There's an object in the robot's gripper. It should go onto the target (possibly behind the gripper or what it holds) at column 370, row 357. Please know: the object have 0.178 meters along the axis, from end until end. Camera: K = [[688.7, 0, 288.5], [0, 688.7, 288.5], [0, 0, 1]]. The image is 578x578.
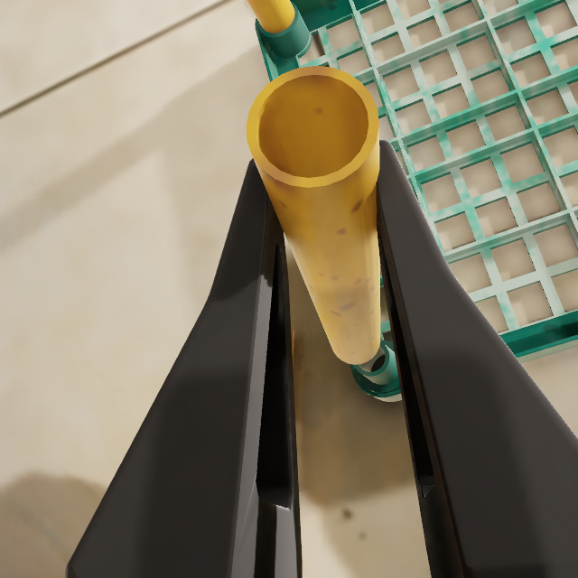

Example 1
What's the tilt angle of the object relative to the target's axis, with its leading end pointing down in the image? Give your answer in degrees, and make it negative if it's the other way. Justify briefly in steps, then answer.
Leading end at x=355, y=339
50 mm back along its center line: x=349, y=312
If it were straight, that would be at x=318, y=310
The difference has a component of 3.9 px down in the image
At about 2.97 px/mm, that's 3.9 / 2.97 = 1.3 mm
Its tail end leans asin(1.3 / 50) = 1° that way, so its leading end points up in the image
So: -1

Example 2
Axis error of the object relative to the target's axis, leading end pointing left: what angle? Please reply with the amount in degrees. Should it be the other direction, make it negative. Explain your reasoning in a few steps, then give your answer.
Leading end at x=355, y=339
50 mm back along its center line: x=349, y=312
If it were straight, that would be at x=318, y=310
The difference has a component of 30.1 px right
At about 2.97 px/mm, that's 30.1 / 2.97 = 10.1 mm
Its tail end leans asin(10.1 / 50) = 12° that way, so its leading end points left
So: 12

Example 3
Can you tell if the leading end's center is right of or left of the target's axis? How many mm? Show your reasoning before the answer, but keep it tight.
Leading end at x=355, y=339, target at x=370, y=357
Gap along the axis ≈ 15.1 mm
Pushed straight on, it lands at x=364, y=346
Its miss has a component of 6.4 px left
Scale that way ≈ 2.38 px/mm
Offset = 6.4 / 2.38 = 2.7 mm
So: Left, 2.7 mm

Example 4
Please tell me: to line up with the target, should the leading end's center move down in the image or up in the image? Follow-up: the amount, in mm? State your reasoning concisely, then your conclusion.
Leading end at x=355, y=339, target at x=370, y=357
Gap along the axis ≈ 15.1 mm
Pushed straight on, it lands at x=364, y=346
Its miss has a component of 11.0 px up in the image
Scale that way ≈ 2.39 px/mm
Offset = 11.0 / 2.39 = 4.6 mm
So: Down, 4.6 mm
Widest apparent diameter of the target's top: 38 px
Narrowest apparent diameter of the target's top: 36 px
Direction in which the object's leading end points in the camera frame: [0.13, 0.25, 0.96]
